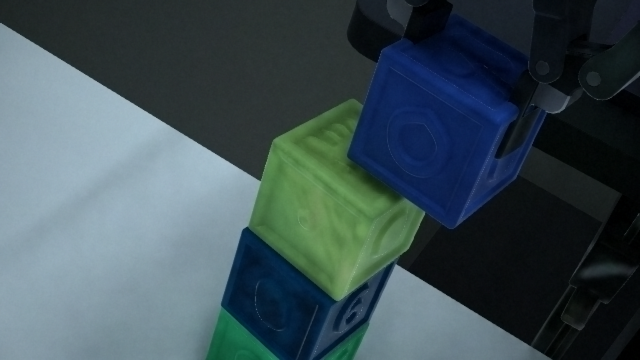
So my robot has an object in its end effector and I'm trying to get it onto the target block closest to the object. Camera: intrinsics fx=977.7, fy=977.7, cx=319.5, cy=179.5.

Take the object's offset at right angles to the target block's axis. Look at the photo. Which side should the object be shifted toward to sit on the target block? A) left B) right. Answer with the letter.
A
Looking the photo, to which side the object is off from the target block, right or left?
Right
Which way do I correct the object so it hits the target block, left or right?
left
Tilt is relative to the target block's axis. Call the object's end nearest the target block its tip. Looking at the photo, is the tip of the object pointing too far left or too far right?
It's pointing too far right.
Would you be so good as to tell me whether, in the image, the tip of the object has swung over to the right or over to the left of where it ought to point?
It has swung 2° over to the right.
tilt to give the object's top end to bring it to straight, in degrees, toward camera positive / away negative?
+2°
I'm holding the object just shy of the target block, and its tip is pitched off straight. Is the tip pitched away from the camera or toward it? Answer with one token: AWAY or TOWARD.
TOWARD
